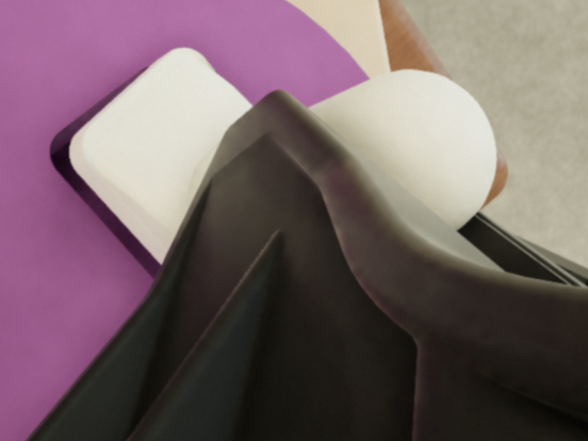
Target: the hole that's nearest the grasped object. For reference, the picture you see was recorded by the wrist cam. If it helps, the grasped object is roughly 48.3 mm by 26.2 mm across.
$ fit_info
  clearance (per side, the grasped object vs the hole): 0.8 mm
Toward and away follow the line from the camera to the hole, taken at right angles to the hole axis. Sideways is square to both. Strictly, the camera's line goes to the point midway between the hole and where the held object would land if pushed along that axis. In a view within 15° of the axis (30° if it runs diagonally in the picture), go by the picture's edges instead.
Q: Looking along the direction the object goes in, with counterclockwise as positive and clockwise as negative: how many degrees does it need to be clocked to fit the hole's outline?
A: -3.9°

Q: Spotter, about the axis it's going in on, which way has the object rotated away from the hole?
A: Counterclockwise

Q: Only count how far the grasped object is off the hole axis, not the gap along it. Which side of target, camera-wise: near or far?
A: Near.

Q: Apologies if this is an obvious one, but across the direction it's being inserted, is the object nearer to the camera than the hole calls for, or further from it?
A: nearer

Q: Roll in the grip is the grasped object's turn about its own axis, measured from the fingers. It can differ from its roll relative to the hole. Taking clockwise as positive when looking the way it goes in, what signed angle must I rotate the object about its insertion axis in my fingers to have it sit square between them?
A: -22.3°

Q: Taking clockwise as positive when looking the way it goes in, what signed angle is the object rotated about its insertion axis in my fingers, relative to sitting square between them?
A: 22.3°

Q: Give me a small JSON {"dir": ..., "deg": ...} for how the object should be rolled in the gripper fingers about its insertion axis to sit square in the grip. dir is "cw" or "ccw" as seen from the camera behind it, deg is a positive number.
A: {"dir": "ccw", "deg": 22.3}

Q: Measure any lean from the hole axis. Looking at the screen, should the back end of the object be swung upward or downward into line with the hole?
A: upward

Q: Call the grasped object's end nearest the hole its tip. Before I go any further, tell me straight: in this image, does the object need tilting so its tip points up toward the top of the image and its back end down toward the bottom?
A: No

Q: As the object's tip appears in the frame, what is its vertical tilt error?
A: Tip tilted up

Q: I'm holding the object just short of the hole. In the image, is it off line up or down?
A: down

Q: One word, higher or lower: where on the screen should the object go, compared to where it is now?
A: higher
